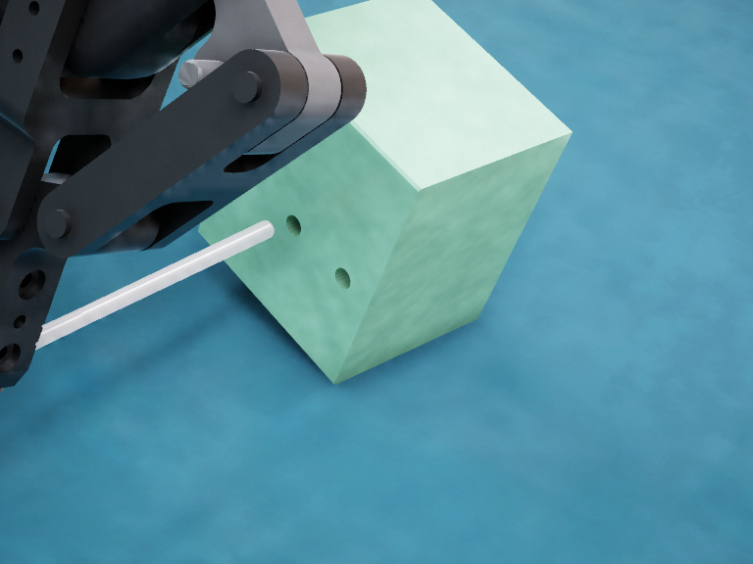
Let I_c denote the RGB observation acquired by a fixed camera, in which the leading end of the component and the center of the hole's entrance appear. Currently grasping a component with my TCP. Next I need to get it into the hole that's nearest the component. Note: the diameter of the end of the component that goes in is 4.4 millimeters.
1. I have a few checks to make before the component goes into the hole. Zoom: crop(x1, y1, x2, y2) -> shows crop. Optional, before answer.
crop(170, 120, 350, 300)
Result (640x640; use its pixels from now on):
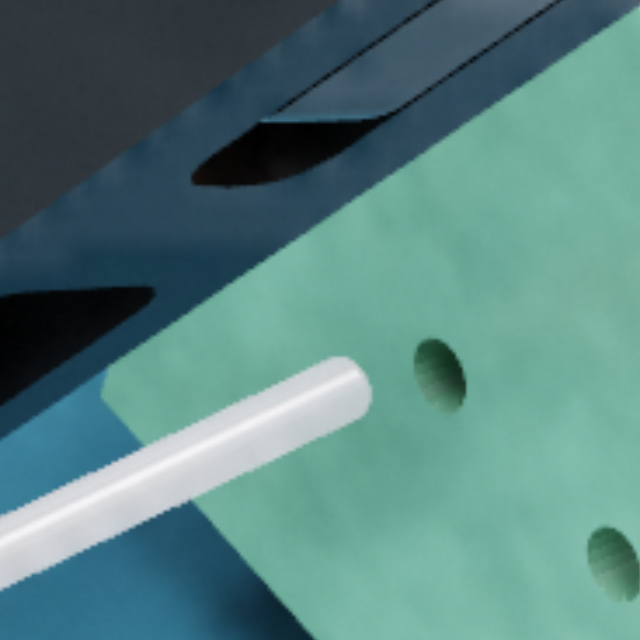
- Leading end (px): (351, 385)
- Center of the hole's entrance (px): (439, 375)
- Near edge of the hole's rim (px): (462, 367)
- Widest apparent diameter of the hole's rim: 79 px
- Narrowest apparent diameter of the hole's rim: 47 px
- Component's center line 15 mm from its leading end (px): (194, 460)
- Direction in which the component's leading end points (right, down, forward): [0.64, -0.35, 0.68]
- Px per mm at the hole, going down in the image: 14.8
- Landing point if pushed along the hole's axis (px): (428, 356)
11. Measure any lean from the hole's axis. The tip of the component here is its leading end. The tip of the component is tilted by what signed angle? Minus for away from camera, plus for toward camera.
-4.9°
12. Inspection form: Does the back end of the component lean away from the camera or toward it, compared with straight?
The back end leans 4.9° toward the camera.
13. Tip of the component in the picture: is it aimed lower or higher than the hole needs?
higher
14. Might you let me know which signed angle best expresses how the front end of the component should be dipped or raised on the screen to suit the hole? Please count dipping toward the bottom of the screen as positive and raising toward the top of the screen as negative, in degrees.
+4.0°
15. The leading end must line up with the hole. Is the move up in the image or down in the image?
Down
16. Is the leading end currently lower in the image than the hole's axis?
No
